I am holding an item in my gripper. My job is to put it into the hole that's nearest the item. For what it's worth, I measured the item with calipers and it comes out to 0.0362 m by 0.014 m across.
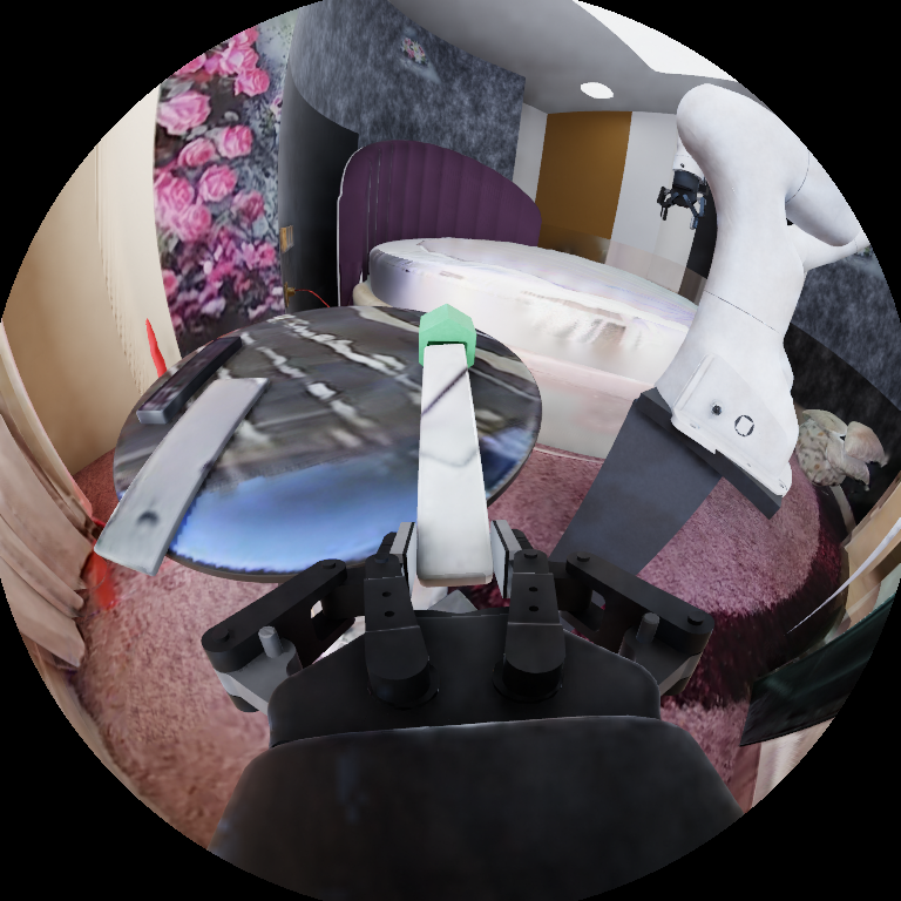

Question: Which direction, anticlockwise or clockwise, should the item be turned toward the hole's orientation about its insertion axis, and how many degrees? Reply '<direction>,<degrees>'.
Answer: clockwise,6
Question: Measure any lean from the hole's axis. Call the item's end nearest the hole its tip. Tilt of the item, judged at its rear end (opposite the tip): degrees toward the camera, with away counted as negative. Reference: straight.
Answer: -5°
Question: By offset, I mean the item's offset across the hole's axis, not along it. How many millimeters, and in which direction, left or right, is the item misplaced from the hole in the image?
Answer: 2 mm, left
